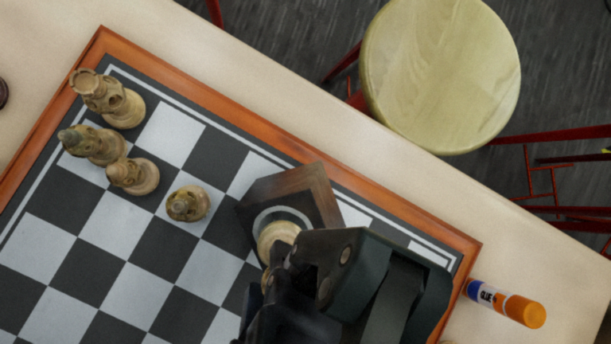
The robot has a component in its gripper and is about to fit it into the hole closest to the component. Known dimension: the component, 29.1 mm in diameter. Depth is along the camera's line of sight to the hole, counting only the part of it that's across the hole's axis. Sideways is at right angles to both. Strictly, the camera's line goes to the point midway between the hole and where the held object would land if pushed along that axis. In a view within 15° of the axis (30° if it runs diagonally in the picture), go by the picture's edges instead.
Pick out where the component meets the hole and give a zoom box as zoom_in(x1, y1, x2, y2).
zoom_in(230, 180, 330, 280)
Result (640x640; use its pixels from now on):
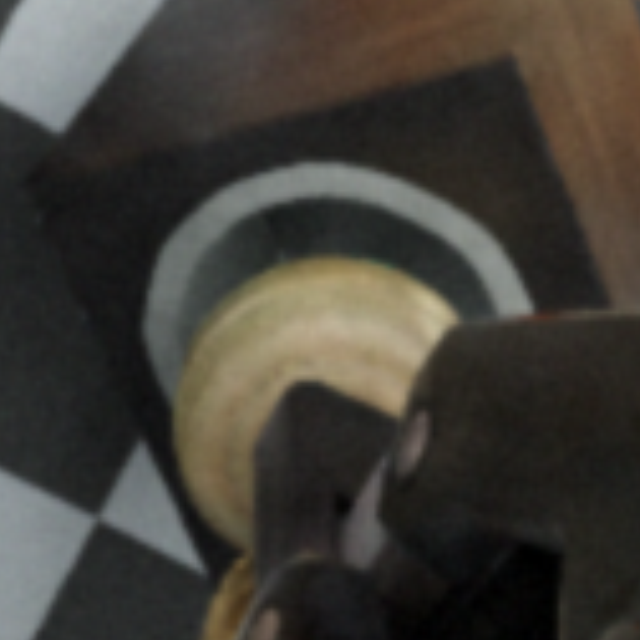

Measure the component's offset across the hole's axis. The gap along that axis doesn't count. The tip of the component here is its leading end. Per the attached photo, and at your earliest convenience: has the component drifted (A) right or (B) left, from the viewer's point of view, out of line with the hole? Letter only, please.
A

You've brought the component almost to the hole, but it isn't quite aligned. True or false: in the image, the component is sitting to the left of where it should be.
False

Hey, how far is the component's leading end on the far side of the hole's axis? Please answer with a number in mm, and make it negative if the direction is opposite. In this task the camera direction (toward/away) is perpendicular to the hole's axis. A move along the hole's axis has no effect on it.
1

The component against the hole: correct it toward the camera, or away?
toward the camera

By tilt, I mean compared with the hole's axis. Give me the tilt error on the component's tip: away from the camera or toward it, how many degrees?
Away from the camera, 11°

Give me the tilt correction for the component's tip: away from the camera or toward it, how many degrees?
Toward the camera, 11°
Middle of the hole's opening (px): [341, 345]
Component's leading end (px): [330, 389]
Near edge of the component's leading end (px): [382, 257]
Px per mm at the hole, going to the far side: 8.6
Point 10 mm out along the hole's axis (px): [316, 402]
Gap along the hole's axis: 5 mm
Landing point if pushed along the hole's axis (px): [343, 359]
